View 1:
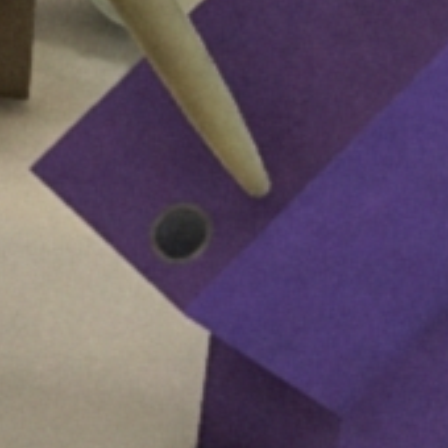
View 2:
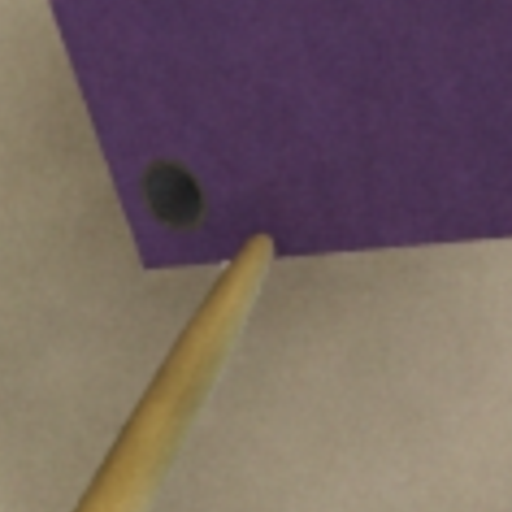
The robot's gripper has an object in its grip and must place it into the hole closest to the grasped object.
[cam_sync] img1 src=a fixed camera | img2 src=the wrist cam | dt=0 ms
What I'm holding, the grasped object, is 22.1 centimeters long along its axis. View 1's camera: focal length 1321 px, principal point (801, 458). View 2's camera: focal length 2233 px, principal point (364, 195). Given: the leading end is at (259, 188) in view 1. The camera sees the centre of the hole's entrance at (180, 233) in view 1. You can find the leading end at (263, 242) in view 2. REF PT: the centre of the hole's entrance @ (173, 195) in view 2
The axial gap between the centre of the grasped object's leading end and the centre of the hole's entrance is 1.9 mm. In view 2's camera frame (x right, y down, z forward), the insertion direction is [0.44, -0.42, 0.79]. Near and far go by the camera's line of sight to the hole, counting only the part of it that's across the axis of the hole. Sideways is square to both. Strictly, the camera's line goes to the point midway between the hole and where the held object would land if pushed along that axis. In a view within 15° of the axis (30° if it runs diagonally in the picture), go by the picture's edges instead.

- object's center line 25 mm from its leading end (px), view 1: (175, 52)
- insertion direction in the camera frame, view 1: [0.08, 0.24, 0.97]
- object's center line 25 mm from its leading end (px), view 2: (154, 436)
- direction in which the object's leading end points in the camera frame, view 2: [0.27, -0.53, 0.80]
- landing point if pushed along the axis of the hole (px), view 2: (274, 232)
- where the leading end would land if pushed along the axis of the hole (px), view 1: (268, 196)
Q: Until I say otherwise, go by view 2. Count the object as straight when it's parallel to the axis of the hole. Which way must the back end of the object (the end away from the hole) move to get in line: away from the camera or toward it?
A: Away from the camera
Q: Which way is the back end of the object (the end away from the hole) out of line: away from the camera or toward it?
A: Toward it
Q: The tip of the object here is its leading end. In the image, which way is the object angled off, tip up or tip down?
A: Tip up
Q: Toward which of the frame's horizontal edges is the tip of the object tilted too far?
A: Toward the top edge
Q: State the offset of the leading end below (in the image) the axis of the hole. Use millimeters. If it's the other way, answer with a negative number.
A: +7.6
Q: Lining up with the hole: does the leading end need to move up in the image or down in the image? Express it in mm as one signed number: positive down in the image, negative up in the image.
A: -7.6
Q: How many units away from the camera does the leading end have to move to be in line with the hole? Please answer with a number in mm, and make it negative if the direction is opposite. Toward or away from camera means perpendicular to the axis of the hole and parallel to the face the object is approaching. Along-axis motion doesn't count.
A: +5.6
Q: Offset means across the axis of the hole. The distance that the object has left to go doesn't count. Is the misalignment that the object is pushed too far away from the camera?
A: No
